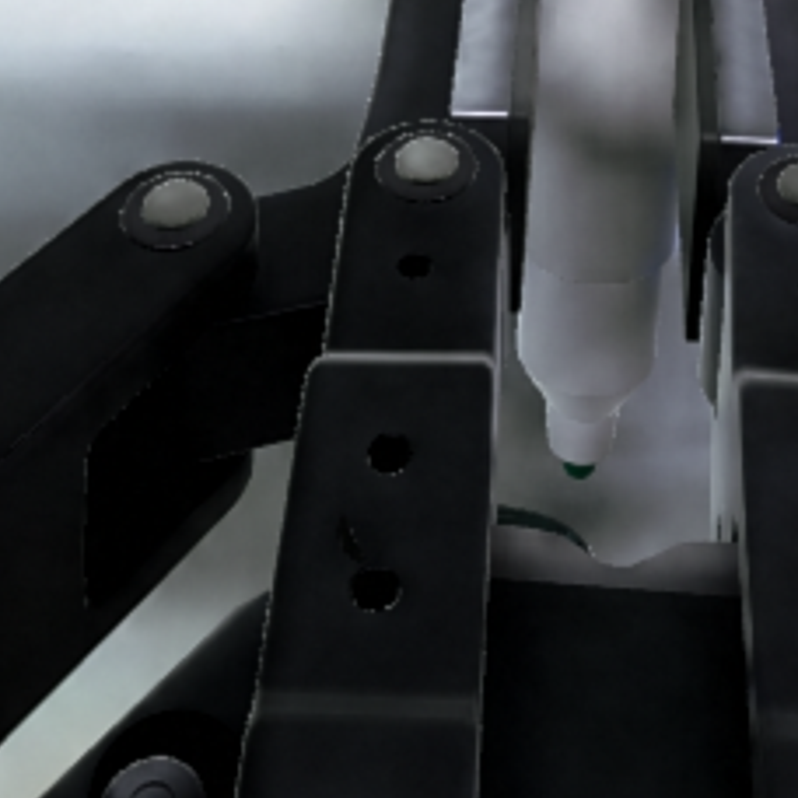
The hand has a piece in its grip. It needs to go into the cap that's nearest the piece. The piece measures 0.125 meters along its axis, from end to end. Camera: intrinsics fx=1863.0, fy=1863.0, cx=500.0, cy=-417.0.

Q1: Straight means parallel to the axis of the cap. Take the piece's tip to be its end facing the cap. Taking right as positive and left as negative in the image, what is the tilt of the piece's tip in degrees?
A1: 4°
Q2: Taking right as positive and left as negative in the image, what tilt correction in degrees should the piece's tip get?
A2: -4°
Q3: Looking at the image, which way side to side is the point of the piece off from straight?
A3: Right
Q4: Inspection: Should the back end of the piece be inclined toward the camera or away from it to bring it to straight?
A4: The back end should be inclined 11° away from the camera.
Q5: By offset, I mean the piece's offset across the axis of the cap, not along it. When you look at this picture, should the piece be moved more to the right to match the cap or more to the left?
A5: left
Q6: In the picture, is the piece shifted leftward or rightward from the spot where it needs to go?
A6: It's shifted rightward.
